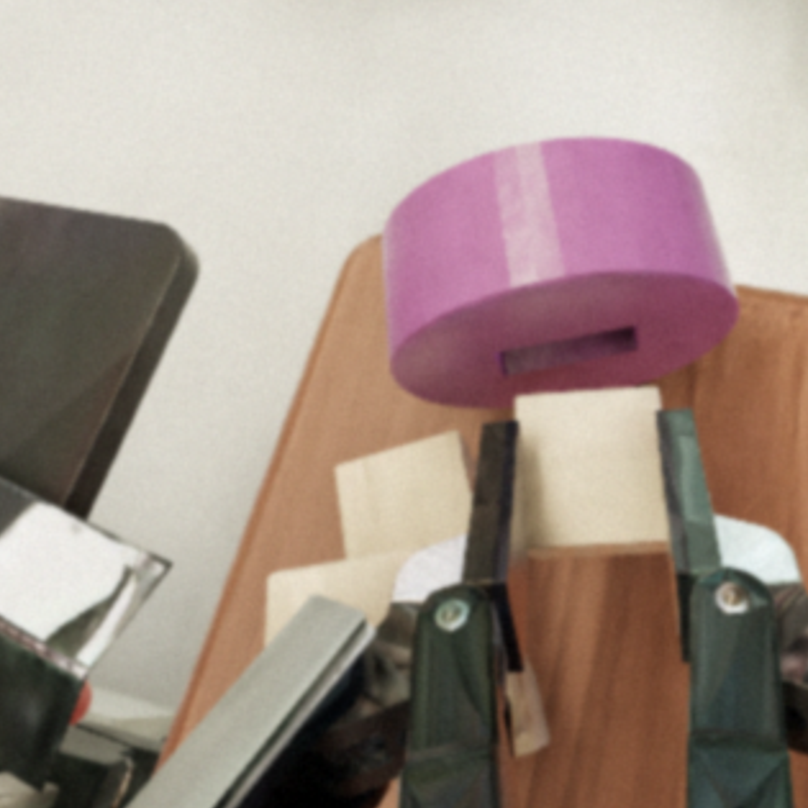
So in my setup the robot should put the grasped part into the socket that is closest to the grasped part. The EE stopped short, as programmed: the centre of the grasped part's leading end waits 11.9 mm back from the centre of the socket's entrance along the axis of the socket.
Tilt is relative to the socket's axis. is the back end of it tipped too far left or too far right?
left
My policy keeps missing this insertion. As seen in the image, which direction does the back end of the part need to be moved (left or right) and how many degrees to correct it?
Right, 7 degrees
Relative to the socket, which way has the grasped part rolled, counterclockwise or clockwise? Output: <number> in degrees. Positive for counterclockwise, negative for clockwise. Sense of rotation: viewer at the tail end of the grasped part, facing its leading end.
+1
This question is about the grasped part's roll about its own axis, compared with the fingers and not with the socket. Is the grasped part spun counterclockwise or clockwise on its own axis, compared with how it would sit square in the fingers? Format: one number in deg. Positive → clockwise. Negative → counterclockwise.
0
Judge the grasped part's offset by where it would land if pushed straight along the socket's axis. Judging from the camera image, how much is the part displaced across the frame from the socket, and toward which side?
2.4 mm toward the right
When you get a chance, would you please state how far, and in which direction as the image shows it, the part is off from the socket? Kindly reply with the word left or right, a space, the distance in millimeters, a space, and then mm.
right 2.4 mm
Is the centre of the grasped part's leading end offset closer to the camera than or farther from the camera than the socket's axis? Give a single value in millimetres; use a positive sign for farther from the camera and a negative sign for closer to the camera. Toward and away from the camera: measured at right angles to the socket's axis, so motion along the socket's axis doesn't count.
-2.0
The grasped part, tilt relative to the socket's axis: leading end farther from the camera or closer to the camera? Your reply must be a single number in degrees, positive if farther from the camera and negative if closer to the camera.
+1
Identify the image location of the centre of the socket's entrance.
x=568, y=351
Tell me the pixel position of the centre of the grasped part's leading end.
x=588, y=400
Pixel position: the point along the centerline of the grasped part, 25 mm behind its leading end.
x=596, y=527
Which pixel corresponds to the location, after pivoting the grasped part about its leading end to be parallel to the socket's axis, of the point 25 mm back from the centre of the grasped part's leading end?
x=612, y=526
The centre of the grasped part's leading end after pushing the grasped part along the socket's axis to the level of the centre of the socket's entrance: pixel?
x=578, y=346
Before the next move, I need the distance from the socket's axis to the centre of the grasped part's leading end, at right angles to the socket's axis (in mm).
3.2 mm
